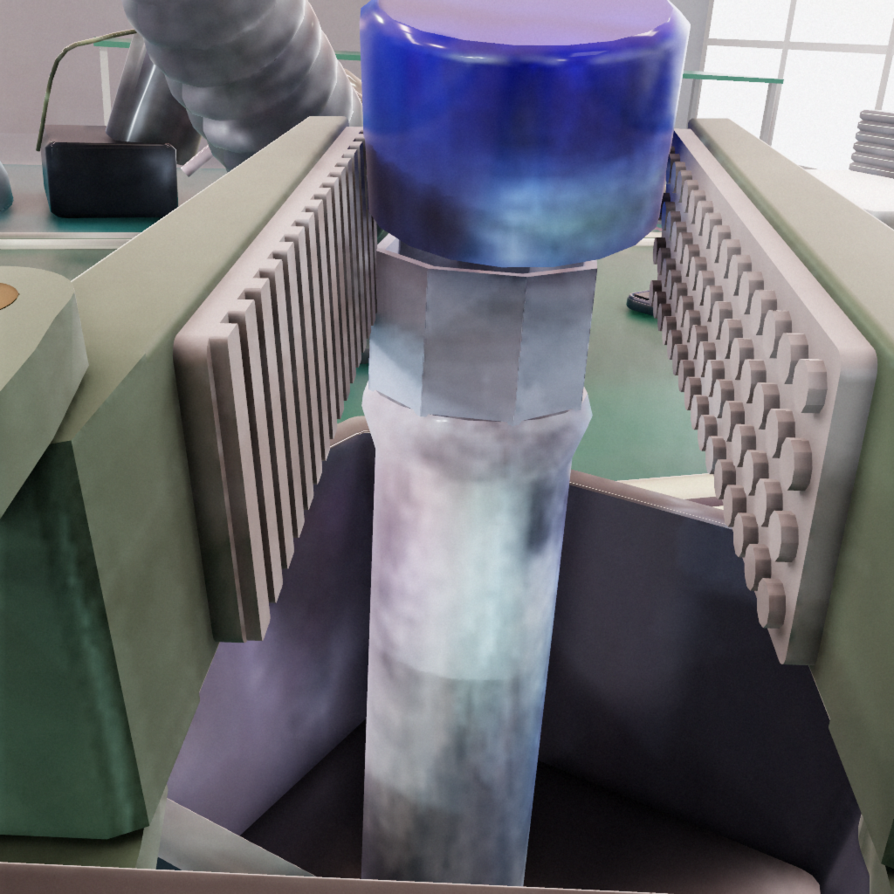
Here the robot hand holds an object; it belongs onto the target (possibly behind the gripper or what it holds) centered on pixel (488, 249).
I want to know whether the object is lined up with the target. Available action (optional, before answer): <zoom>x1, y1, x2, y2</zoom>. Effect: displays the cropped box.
<zoom>220, 0, 730, 510</zoom>
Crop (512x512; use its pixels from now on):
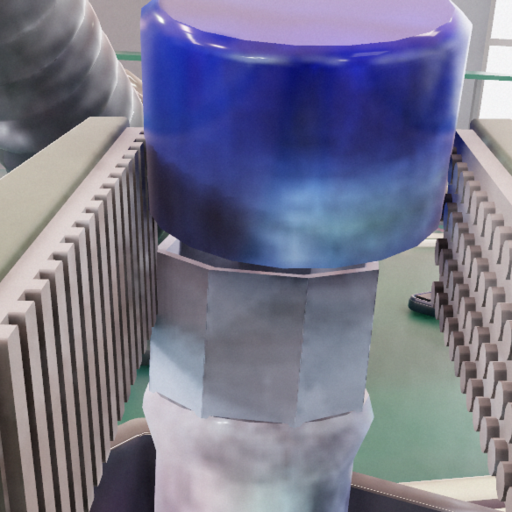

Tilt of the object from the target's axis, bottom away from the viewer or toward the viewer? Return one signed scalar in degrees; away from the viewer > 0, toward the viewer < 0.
16

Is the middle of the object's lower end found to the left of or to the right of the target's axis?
Right

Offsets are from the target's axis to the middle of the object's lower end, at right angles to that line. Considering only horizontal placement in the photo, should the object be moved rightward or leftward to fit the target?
It should be moved leftward.

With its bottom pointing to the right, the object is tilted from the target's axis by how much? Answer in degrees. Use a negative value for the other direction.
1

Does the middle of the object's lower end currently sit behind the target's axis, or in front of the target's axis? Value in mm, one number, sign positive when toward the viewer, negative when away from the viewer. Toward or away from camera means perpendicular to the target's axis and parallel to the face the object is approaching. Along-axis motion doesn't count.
4.9

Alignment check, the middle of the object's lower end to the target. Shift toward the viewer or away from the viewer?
Away
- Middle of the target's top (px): [269, 250]
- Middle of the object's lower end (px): [293, 198]
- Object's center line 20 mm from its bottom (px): [304, 17]
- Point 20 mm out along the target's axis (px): [282, 78]
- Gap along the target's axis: 7.2 mm
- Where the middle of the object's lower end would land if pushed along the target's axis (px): [288, 260]
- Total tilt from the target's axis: 16°
